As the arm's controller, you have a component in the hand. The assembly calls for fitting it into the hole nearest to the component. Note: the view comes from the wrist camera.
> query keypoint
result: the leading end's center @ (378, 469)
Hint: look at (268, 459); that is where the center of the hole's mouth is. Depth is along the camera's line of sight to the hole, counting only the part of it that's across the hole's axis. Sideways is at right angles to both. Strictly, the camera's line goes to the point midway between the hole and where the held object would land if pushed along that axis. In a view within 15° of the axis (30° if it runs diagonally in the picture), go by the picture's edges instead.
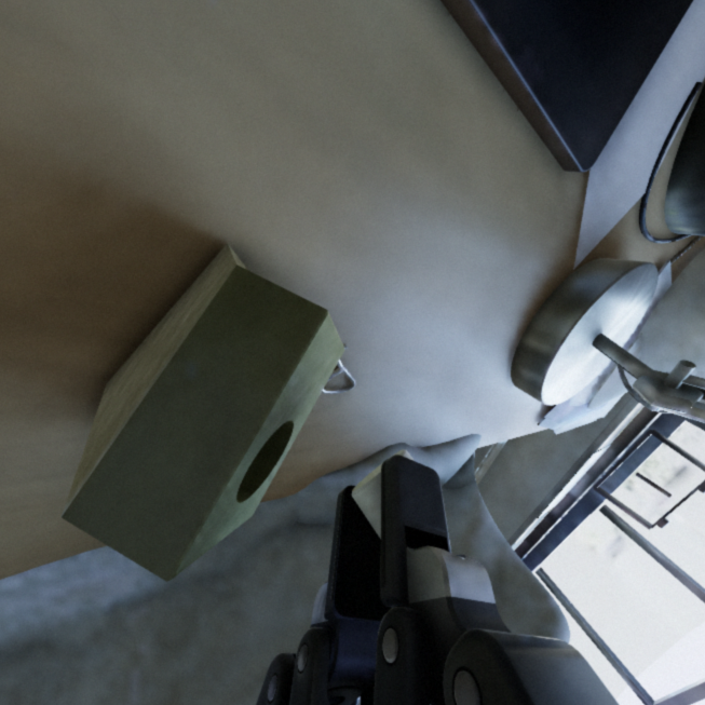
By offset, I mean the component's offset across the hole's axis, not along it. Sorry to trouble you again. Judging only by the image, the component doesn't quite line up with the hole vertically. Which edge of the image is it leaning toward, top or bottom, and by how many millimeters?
Top, 15.1 mm

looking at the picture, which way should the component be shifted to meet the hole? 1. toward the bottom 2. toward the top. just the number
1

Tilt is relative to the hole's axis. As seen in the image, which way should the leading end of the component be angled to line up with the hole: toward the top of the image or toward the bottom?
bottom

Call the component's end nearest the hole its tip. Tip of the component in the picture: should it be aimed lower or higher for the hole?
lower
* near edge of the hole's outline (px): (255, 456)
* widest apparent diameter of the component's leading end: 71 px
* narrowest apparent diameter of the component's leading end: 6 px
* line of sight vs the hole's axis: 76°
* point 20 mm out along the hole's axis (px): (315, 485)
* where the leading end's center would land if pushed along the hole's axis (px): (290, 422)
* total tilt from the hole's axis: 26°
